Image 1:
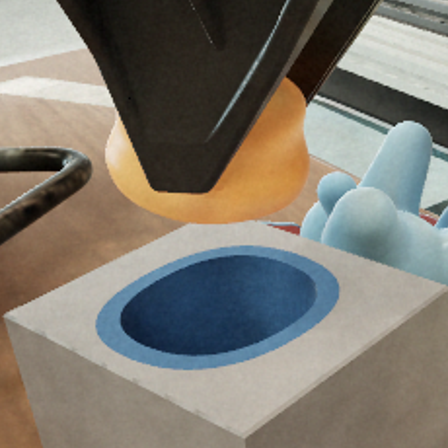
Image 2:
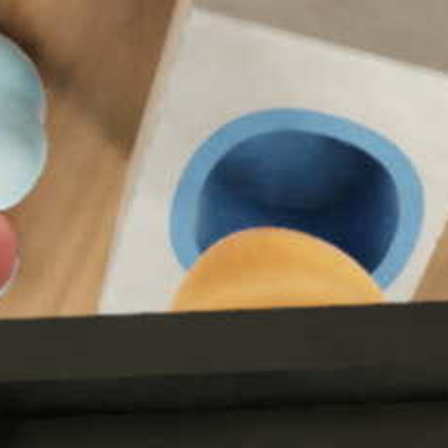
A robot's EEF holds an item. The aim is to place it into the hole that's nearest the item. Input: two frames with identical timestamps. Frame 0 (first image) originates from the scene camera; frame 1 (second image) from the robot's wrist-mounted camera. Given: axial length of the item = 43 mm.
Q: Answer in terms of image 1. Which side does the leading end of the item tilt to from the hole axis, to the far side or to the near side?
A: far side
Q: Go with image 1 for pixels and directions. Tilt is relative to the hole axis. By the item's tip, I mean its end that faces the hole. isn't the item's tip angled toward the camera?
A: no
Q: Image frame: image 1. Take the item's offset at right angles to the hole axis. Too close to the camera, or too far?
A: Too far.
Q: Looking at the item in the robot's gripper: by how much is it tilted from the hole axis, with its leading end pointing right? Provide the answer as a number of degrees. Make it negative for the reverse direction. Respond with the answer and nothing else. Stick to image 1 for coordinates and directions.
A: -10
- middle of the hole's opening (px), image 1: (220, 301)
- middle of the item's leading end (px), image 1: (210, 178)
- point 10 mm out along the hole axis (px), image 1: (213, 260)
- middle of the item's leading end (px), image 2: (276, 330)
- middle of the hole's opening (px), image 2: (296, 218)
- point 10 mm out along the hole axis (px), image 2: (297, 256)
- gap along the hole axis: 27 mm
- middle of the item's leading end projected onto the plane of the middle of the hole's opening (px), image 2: (276, 217)
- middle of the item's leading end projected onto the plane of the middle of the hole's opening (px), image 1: (231, 292)
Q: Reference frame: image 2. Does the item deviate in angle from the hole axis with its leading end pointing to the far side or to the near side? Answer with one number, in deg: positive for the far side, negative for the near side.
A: 13
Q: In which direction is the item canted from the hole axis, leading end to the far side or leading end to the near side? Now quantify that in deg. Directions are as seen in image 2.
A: far side, 13°
